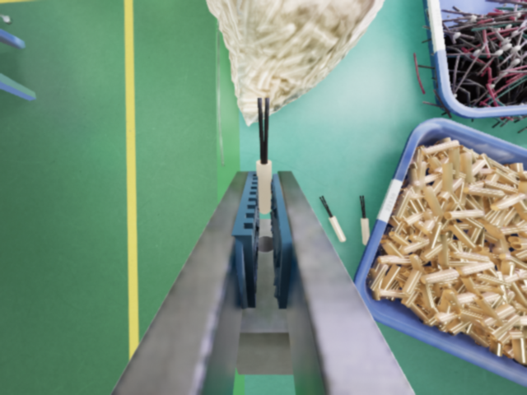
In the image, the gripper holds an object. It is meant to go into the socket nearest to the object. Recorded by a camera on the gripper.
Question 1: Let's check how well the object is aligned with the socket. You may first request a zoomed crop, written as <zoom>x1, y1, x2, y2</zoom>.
<zoom>190, 140, 350, 300</zoom>
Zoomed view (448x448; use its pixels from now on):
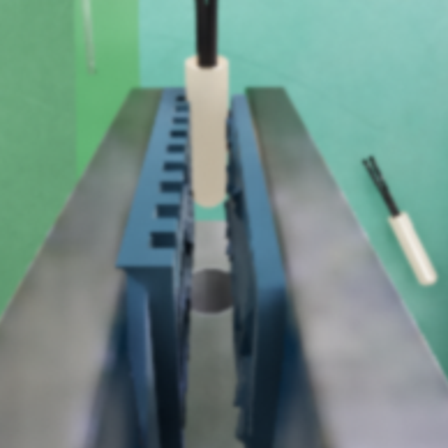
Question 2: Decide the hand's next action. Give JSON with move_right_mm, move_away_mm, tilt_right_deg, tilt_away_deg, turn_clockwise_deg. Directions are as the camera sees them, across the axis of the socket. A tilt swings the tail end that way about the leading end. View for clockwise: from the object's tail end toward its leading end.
{"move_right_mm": -0.1, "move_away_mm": 2.9, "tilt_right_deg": -1, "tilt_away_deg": 1, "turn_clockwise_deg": 0}
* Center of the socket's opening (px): (210, 290)
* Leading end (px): (208, 200)
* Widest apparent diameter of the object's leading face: 36 px
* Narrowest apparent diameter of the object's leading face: 21 px
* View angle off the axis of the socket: 43.3°
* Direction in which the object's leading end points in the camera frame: [0.01, 0.85, 0.53]
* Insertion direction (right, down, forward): [0.03, 0.85, 0.52]
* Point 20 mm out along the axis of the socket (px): (207, 205)
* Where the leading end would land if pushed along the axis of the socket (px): (211, 301)
